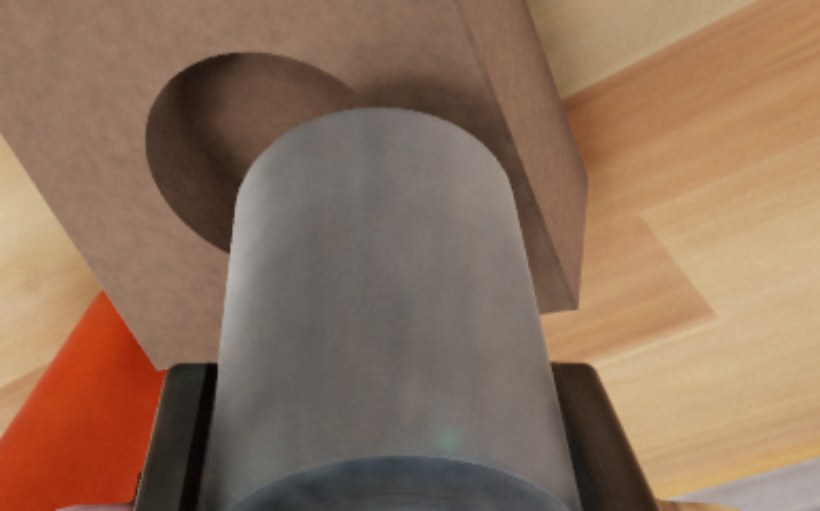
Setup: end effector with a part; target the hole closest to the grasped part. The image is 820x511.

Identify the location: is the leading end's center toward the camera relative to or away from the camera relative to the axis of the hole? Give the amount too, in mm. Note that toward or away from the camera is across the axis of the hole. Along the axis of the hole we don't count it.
Toward, 7.8 mm
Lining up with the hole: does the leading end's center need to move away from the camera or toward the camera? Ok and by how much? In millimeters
Away, 7.8 mm
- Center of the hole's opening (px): (271, 168)
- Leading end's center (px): (374, 219)
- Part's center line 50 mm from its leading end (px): (388, 492)
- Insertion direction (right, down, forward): [0.23, -0.58, 0.78]
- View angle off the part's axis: 40.3 deg
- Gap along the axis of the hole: 11.6 mm
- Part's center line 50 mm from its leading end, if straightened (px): (290, 477)
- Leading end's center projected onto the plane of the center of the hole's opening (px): (388, 176)
